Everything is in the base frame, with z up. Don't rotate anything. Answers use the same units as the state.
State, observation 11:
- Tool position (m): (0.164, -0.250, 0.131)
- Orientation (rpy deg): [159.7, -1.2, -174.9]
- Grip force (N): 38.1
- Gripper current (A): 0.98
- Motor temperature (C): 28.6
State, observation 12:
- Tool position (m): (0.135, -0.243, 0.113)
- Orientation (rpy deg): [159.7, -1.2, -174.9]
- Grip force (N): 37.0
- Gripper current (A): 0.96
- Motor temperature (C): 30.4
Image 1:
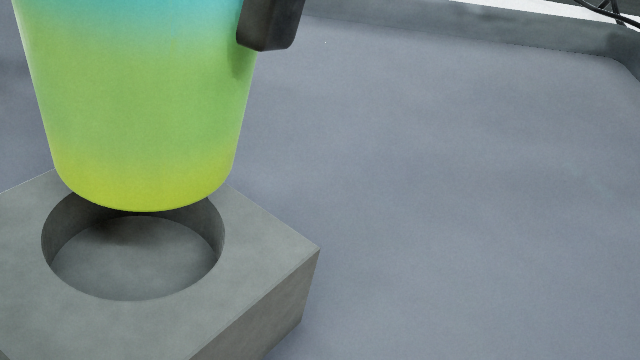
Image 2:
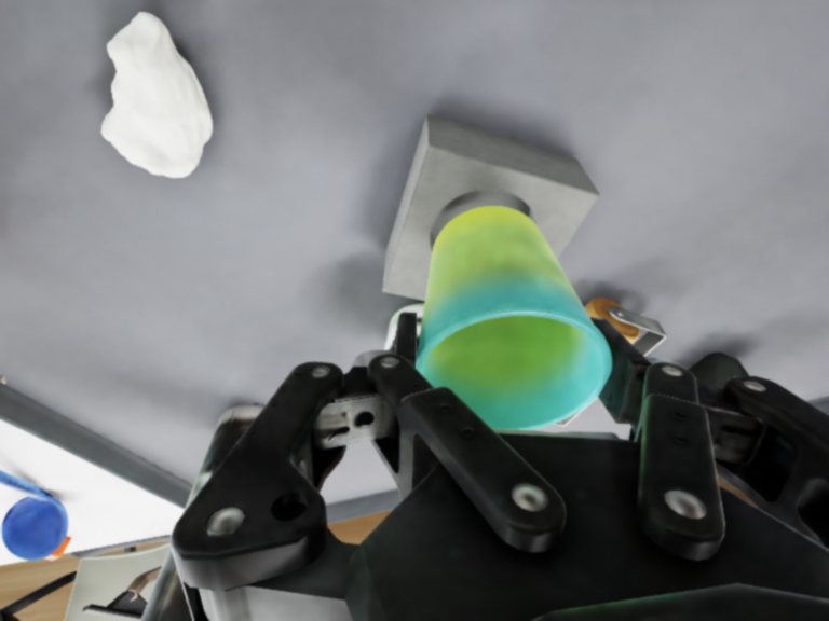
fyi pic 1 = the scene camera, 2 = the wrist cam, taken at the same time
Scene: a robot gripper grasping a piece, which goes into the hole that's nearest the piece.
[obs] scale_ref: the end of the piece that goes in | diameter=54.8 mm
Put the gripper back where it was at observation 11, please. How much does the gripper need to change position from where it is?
(0.029, -0.007, 0.018)

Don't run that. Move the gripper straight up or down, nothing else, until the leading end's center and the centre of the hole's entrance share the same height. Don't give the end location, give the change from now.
(0.000, 0.000, -0.024)
